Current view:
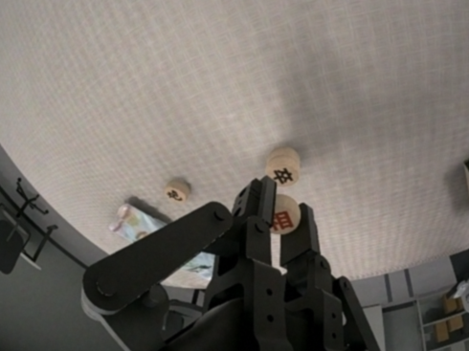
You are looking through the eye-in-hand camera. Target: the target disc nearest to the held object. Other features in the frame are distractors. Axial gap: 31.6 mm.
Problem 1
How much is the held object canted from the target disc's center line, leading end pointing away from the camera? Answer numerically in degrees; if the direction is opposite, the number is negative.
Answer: +10.6
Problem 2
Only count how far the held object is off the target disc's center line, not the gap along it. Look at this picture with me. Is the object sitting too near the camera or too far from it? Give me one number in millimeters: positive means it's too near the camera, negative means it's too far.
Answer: +4 mm
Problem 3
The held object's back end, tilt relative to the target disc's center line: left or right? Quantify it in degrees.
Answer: 1.0° right
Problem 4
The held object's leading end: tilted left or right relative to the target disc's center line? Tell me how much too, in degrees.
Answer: 1.0° left
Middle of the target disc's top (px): (282, 176)
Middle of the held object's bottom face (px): (279, 208)
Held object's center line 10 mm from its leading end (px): (278, 220)
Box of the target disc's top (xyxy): [265, 163, 299, 187]
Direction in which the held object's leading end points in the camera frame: [0.05, -0.49, 0.87]
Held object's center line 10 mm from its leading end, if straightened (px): (277, 222)
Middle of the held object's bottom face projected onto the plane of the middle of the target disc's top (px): (282, 171)
